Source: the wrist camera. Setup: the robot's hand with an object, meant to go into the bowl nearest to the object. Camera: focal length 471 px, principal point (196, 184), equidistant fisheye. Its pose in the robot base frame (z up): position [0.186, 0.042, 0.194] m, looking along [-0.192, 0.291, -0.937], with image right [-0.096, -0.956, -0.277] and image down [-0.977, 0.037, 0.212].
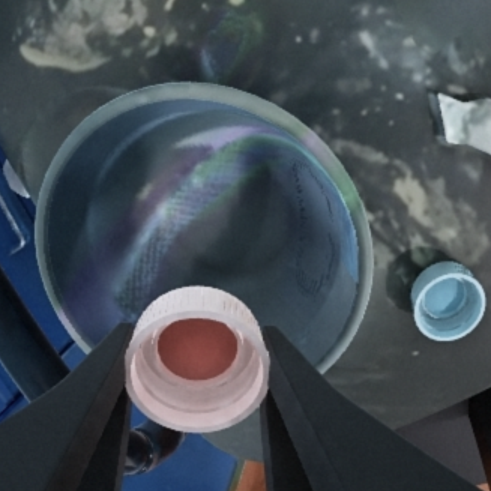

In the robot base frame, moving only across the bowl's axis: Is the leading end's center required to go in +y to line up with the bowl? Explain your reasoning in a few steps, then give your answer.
Move right ≈ -12.7 mm, along [-0.10, -0.99, 0.00]
Move down in the image ≈ -4.8 mm, along [-0.99, 0.10, 0.00]
y: -12.7 × -0.99 + -4.8 × 0.1 = 12.1 mm
So: yes
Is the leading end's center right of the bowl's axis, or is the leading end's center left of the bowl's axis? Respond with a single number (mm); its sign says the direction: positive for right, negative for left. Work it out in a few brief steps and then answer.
Leading end at (197, 341), bowl at (185, 269)
Gap along the axis ≈ 31.2 mm
Pushed straight in, it lands at (226, 288)
Its miss has a component of 41.0 px right
Scale that way ≈ 3.23 px/mm
Offset = 41.0 / 3.23 = 12.7 mm
So: +12.7
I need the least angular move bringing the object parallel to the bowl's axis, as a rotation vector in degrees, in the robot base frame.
[-16, -2, 0]
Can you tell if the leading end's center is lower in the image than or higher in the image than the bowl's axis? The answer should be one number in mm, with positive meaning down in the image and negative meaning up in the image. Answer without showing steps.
+4.8
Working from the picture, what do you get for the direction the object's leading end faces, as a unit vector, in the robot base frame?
[-0.03, 0.27, -0.96]
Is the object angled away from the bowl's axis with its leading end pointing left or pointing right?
left
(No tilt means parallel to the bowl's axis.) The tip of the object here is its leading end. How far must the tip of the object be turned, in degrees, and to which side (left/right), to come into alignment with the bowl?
15 degrees, right
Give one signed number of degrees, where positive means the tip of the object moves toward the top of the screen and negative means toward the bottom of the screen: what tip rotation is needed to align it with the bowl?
4
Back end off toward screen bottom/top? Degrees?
Toward screen top, 4°
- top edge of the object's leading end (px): (197, 284)
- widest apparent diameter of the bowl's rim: 330 px
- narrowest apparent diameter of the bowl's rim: 294 px
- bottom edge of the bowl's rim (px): (187, 402)
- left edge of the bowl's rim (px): (42, 250)
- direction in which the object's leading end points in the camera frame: [0.01, -0.16, 0.99]
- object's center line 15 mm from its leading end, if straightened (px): (178, 376)
